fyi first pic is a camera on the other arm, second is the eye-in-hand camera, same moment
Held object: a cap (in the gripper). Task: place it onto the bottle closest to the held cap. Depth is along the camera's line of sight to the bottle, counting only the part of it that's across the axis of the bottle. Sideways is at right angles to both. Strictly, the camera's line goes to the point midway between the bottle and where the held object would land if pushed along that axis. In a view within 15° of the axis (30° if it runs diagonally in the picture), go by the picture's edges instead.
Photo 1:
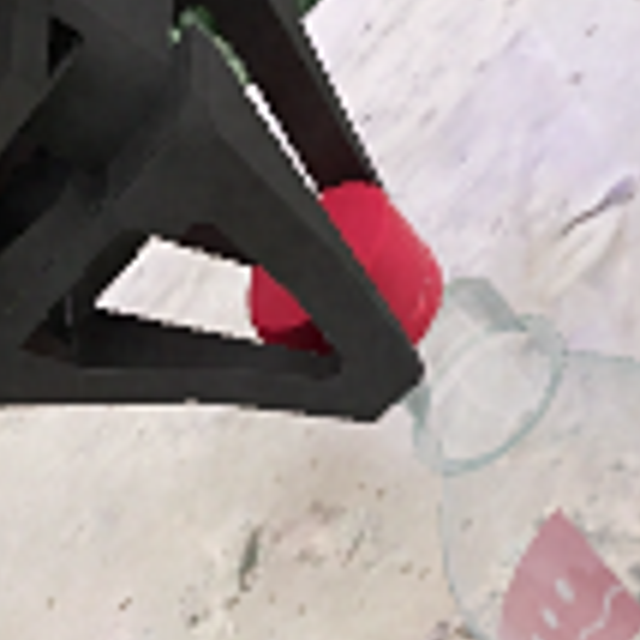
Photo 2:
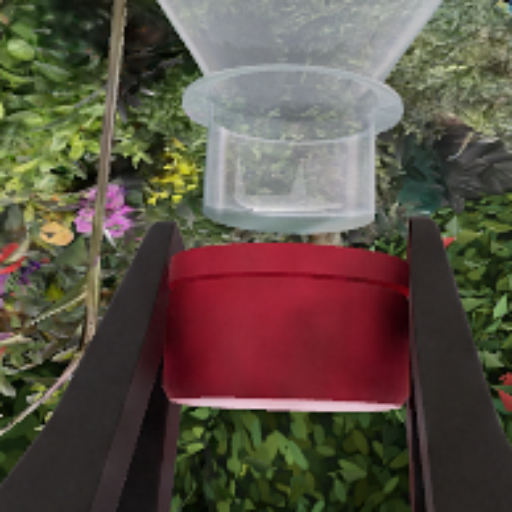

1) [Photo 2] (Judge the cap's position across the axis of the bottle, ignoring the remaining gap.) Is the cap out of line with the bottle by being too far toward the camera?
Yes
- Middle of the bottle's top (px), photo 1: [439, 336]
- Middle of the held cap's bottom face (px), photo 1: [369, 324]
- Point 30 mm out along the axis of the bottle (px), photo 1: [344, 221]
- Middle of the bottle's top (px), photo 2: [288, 215]
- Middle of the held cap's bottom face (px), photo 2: [290, 264]
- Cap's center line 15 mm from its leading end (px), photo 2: [286, 382]
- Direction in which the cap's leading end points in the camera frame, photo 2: [0.03, -0.94, 0.33]
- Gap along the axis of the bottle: 0.009 m
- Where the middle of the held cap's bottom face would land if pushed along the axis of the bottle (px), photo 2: [292, 200]
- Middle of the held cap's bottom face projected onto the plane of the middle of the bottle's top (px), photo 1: [396, 356]
